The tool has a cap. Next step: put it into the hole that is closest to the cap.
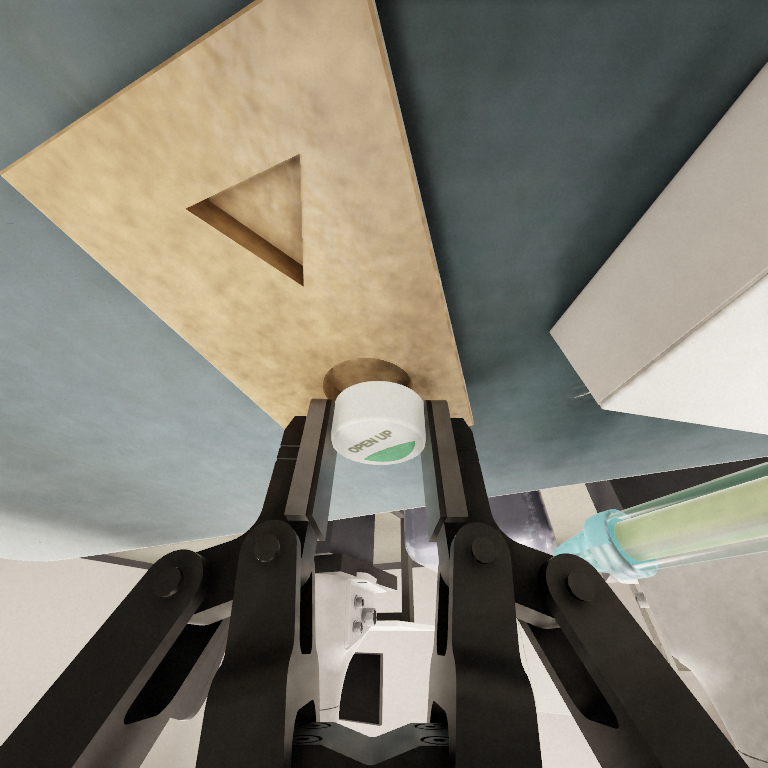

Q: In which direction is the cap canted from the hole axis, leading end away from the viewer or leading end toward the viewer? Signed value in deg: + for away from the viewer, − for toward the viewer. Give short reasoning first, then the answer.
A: If it were straight, the cap would be seen about 54° from end-on
It's seen about 55° from end-on
Its rear end leans 55 - 54 = 1° away from the viewer, so its leading end points toward the viewer
So: -1
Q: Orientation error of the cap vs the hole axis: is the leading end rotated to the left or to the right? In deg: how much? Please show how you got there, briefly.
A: Leading end at (379, 409)
10 mm back along its center line: (378, 434)
If it were straight, that would be at (378, 434)
The difference has a component of 0.1 px to the left
At about 3.07 px/mm, that's 0.1 / 3.07 = 0.0 mm
Its rear end leans asin(0.0 / 10) = 0° that way
So: 0°
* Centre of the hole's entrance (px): (368, 390)
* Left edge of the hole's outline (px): (322, 388)
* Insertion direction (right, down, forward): [0.02, -0.76, 0.65]
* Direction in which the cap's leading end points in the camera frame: [0.02, -0.77, 0.64]
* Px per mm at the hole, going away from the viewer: 1.7
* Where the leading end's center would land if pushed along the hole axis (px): (380, 389)
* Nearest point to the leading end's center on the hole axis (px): (366, 409)
